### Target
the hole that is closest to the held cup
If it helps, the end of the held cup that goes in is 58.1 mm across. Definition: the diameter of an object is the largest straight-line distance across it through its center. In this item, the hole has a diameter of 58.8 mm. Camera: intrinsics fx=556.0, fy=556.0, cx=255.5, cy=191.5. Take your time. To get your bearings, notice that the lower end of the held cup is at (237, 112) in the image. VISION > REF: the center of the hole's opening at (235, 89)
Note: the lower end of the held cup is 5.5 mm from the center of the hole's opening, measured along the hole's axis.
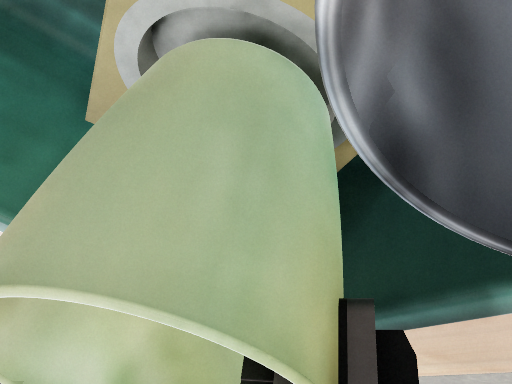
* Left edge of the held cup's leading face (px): (150, 81)

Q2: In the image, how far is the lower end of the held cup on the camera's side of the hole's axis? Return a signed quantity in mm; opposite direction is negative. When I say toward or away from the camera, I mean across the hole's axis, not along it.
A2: -2.8
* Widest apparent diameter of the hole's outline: 208 px
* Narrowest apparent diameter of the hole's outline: 132 px
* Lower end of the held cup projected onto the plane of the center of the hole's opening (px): (242, 98)
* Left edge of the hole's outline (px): (137, 54)
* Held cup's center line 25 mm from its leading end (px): (215, 178)
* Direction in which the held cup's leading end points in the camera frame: [0.21, -0.76, 0.61]
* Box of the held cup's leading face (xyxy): [149, 34, 329, 173]
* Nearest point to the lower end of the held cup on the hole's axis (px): (230, 104)
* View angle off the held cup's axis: 45°
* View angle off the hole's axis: 51°

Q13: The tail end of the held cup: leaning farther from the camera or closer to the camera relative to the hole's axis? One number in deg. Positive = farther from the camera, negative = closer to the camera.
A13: -8

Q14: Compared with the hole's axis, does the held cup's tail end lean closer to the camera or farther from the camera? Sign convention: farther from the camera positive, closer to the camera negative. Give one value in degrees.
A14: -8
